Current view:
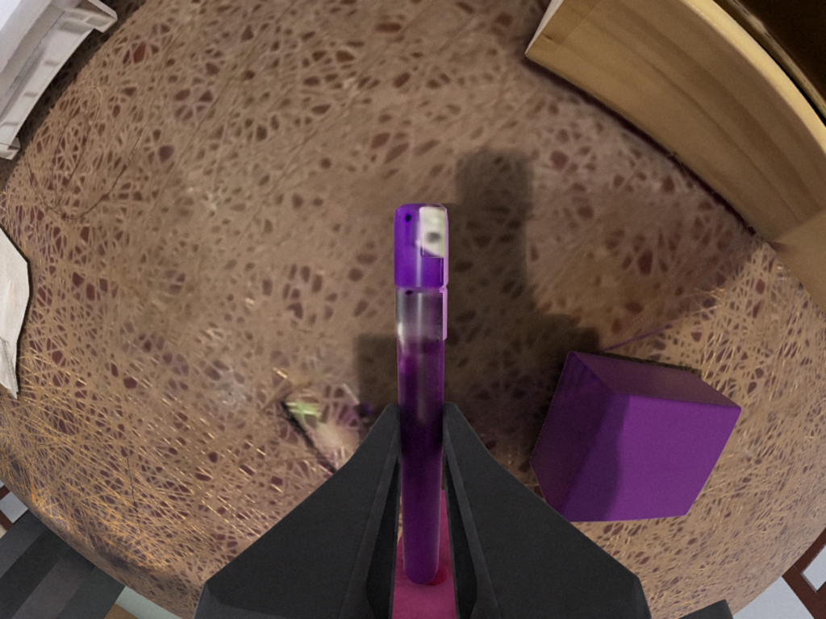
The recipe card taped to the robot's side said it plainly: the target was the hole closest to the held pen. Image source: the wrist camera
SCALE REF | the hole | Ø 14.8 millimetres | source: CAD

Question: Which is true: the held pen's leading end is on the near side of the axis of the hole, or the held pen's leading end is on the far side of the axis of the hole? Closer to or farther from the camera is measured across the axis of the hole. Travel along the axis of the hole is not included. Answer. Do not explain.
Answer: near side
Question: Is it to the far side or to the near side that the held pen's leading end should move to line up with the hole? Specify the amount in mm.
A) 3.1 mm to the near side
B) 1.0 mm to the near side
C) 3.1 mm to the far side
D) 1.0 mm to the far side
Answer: C
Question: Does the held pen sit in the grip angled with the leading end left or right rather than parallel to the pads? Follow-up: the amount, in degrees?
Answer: left, 1°
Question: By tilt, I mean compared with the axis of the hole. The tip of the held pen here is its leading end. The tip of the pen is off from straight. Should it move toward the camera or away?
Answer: away
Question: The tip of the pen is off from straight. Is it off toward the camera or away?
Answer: toward
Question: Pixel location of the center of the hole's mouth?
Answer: (430, 571)
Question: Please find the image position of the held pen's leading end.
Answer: (420, 574)
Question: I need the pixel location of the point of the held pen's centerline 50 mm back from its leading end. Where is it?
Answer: (421, 478)
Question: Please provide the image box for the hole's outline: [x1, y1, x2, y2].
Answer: [412, 558, 448, 585]
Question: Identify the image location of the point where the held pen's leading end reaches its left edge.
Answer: (405, 572)
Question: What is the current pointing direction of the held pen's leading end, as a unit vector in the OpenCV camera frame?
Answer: [0.01, 0.98, 0.20]
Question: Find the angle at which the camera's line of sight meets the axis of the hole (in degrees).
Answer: 37°
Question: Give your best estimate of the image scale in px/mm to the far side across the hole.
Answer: 1.9
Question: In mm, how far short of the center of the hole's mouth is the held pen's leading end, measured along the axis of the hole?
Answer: 1.6 mm
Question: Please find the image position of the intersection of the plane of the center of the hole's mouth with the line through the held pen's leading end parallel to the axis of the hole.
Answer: (420, 576)
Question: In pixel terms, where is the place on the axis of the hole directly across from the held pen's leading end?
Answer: (430, 569)
